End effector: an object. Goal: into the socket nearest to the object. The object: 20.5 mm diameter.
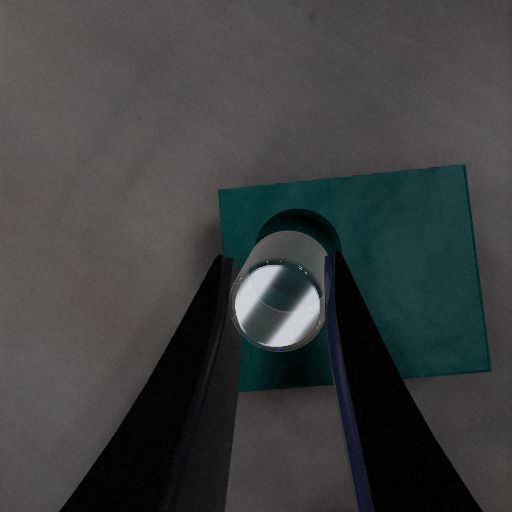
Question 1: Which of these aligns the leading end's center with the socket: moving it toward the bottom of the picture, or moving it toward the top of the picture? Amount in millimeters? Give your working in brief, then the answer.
Leading end at x=288, y=272, socket at x=297, y=251
Gap along the axis ≈ 6.4 mm
Pushed straight in, it lands at x=288, y=274
Its miss has a component of 22.6 px toward the bottom of the picture
Scale that way ≈ 3.99 px/mm
Offset = 22.6 / 3.99 = 5.7 mm
=> Up, 5.7 mm
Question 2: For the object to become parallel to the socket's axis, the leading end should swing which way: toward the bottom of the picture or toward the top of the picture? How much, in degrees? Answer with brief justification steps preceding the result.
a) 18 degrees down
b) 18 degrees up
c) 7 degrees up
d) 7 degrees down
Leading end at x=288, y=272
20 mm back along its center line: x=279, y=298
If it were straight, that would be at x=288, y=268
The difference has a component of 30.7 px toward the bottom of the picture
At about 4.95 px/mm, that's 30.7 / 4.95 = 6.2 mm
Its rear end leans asin(6.2 / 20) = 18° that way, so its leading end points toward the top of the picture
=> a
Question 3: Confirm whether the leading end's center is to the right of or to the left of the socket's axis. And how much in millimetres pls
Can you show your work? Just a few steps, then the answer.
Leading end at x=288, y=272, socket at x=297, y=251
Gap along the axis ≈ 6.4 mm
Pushed straight in, it lands at x=288, y=274
Its miss has a component of 9.0 px left
Scale that way ≈ 4.0 px/mm
Offset = 9.0 / 4.0 = 2.2 mm
=> Left, 2.2 mm
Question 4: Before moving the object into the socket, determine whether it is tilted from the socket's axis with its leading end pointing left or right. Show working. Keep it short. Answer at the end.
Leading end at x=288, y=272
20 mm back along its center line: x=279, y=298
If it were straight, that would be at x=288, y=268
The difference has a component of 9.2 px left
At about 4.95 px/mm, that's 9.2 / 4.95 = 1.9 mm
Its rear end leans asin(1.9 / 20) = 5° that way, so its leading end points right
=> Right
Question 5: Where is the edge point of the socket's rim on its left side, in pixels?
x=254, y=251
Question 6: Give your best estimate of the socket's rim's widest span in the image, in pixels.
87 px
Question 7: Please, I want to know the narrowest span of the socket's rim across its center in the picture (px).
86 px
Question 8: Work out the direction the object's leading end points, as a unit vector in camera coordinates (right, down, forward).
[0.15, -0.23, 0.96]
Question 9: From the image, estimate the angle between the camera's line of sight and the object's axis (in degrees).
16 degrees
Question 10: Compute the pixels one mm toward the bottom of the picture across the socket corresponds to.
4.0
